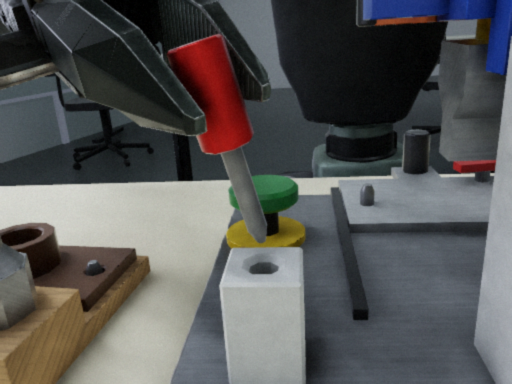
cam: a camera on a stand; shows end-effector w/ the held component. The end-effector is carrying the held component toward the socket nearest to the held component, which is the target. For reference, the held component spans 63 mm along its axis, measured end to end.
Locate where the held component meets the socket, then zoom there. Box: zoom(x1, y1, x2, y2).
zoom(190, 130, 380, 320)
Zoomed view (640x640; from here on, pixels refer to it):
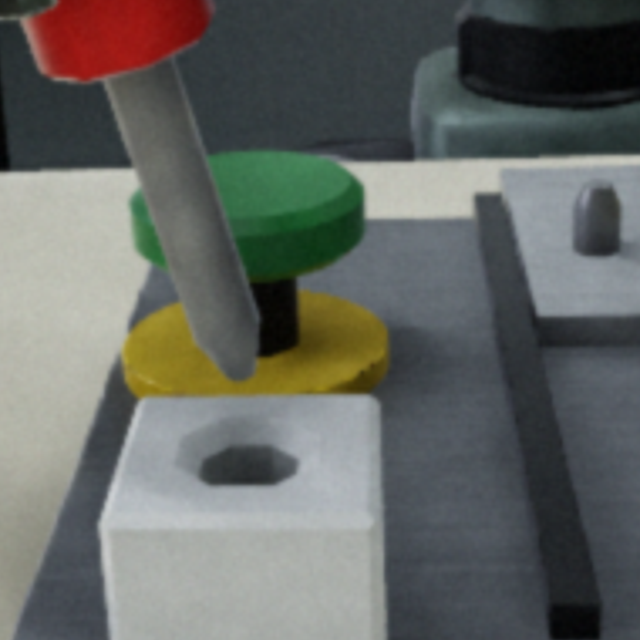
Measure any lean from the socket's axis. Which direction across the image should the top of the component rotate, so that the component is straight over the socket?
Right
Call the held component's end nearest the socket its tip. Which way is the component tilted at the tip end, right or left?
Right
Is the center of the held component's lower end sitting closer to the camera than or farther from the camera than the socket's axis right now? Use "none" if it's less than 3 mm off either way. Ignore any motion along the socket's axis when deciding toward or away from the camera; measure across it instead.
farther
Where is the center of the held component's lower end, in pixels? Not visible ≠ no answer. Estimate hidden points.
x=243, y=376
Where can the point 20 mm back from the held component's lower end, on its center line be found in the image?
x=178, y=186
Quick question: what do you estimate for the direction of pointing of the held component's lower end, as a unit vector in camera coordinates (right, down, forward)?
[0.30, 0.89, 0.35]
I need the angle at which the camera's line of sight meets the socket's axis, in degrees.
62
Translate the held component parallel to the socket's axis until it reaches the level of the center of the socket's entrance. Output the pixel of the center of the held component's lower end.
x=245, y=419
